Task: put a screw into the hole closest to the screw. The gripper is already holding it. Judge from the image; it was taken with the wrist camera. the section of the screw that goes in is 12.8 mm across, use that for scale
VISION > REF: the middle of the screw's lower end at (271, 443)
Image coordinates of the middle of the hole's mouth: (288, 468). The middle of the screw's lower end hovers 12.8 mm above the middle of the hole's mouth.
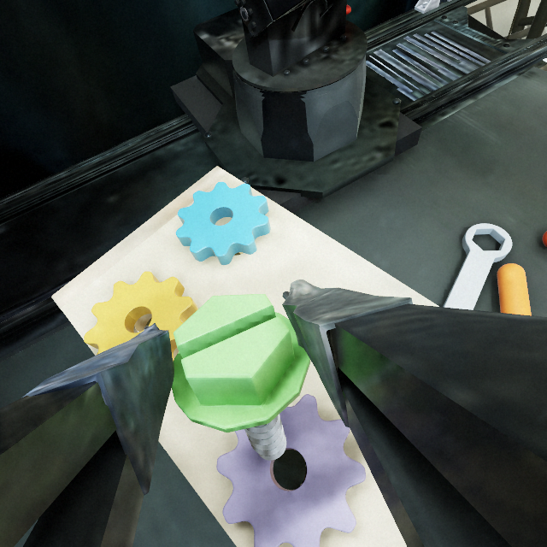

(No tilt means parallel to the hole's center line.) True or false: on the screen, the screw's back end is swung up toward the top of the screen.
True
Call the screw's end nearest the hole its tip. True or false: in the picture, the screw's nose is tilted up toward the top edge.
False
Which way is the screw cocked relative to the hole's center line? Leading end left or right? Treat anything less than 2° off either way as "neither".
neither
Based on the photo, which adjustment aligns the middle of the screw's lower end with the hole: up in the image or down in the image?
down
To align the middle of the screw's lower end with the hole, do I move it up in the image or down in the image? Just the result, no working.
down
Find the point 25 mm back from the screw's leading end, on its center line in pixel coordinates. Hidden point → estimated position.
(258, 406)
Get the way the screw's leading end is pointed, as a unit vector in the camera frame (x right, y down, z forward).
[0.14, 0.75, 0.64]
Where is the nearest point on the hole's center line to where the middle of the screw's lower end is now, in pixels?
(284, 468)
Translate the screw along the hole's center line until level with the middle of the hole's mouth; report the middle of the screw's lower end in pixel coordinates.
(275, 445)
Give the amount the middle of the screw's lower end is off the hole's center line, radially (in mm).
9
